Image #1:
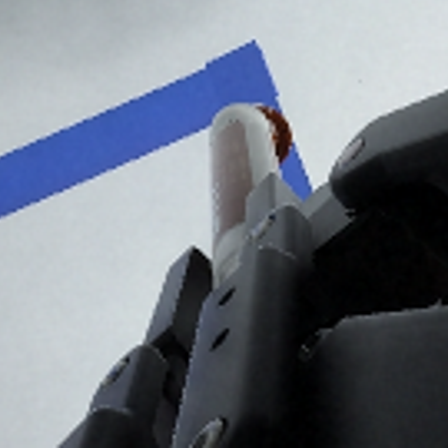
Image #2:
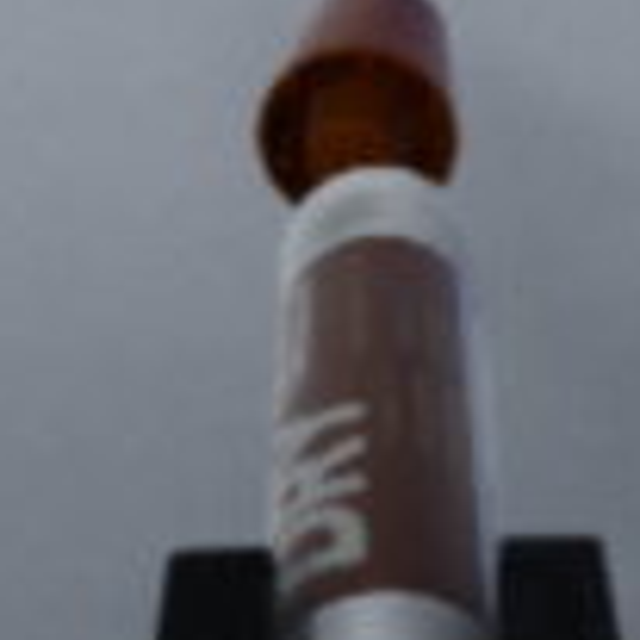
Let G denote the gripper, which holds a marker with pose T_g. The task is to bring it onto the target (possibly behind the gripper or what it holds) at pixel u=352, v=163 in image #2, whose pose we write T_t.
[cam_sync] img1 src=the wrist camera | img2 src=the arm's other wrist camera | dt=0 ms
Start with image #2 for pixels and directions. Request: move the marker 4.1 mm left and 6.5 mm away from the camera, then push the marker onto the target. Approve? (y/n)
No. That move goes the wrong way. Tilt the marker's tail end 3.9° left and 6.8° away from the camera, pivoting on its leading end. Move the marker 4.1 mm left and 6.5 mm towards the camera. Then guide it straight on.
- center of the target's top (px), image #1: [262, 142]
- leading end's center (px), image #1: [239, 133]
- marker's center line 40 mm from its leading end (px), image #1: [246, 184]
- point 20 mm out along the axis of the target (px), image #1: [266, 156]
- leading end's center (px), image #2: [379, 256]
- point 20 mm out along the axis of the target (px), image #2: [331, 264]
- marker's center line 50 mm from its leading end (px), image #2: [384, 499]
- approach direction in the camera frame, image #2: [0.08, -0.38, 0.92]
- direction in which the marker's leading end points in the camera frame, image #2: [0.00, -0.28, 0.96]
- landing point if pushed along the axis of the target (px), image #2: [383, 233]
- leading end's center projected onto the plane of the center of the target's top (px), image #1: [239, 130]
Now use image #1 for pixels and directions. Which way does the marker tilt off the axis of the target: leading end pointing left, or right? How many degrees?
left, 0.2°
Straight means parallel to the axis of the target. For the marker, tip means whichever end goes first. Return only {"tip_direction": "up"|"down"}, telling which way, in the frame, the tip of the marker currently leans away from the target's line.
{"tip_direction": "up"}
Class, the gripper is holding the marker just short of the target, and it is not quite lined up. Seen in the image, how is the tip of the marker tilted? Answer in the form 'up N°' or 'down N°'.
up 7.9°
